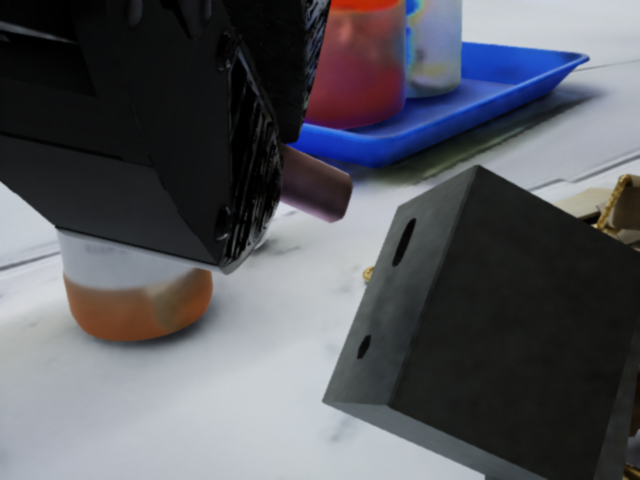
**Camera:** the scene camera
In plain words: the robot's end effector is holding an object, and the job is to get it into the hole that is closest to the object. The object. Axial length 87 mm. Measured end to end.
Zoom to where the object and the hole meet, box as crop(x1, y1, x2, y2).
crop(270, 130, 460, 320)
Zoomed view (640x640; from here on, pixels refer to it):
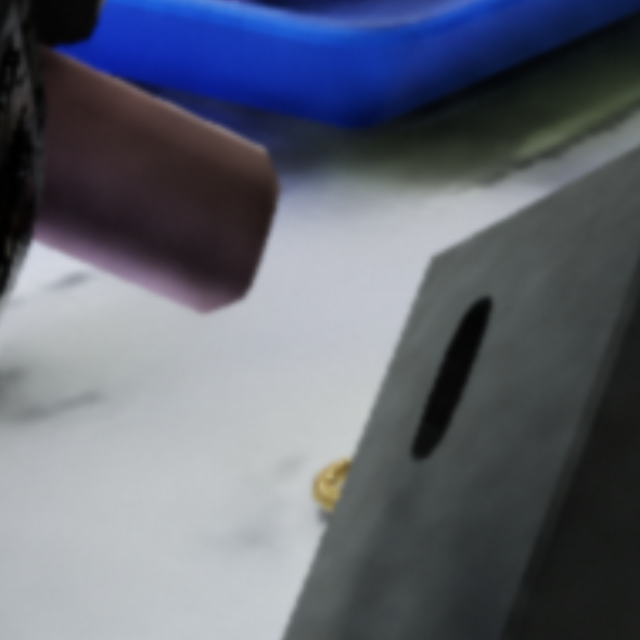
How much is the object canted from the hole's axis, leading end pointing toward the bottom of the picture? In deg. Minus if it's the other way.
-3
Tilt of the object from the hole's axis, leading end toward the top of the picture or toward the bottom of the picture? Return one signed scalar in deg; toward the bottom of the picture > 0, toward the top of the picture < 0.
-3
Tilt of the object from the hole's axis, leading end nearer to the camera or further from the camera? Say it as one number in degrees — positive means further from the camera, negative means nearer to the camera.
+9
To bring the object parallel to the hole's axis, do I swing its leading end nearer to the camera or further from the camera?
nearer
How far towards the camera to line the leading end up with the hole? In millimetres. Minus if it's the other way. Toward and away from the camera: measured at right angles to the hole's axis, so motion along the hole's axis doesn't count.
-0.7
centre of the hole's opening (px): [451, 378]
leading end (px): [256, 241]
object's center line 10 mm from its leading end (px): [126, 182]
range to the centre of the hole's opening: 18.0 cm
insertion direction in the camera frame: [0.88, 0.43, 0.21]
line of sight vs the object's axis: 69 deg
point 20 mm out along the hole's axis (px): [196, 249]
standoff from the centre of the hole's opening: 16.8 mm
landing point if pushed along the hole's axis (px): [469, 350]
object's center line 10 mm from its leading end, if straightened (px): [124, 174]
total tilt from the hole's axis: 9 deg
